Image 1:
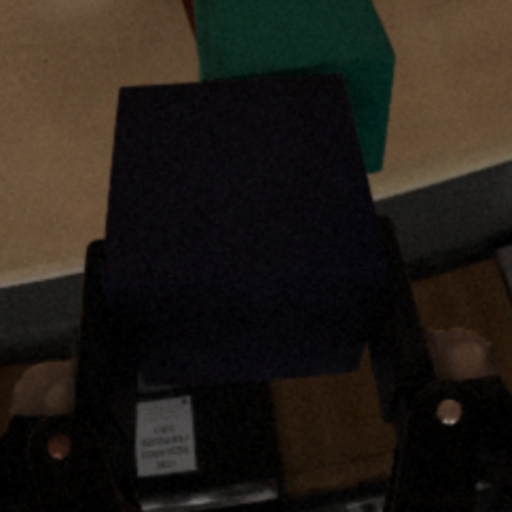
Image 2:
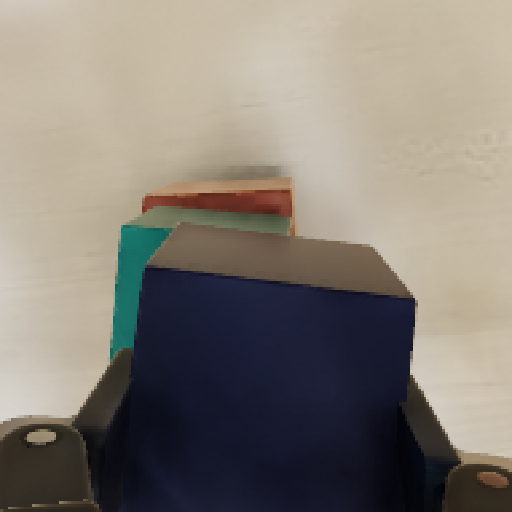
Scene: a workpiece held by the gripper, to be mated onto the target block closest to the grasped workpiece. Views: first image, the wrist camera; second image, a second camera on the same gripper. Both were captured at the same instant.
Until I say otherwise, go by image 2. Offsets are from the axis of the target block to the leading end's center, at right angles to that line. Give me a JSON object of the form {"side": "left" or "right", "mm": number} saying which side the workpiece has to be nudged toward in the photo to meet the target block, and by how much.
{"side": "left", "mm": 17}

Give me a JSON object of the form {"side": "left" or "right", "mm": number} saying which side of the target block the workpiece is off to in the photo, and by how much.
{"side": "right", "mm": 17}

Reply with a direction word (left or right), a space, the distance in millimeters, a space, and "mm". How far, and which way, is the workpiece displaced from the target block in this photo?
right 17 mm

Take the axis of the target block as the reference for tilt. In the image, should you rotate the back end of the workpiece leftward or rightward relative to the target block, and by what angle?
Leftward, 3°

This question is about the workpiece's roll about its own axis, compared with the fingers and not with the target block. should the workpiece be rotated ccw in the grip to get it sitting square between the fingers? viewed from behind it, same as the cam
yes

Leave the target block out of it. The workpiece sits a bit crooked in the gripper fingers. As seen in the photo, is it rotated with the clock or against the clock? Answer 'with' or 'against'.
with

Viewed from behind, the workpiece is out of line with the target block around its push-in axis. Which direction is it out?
Clockwise
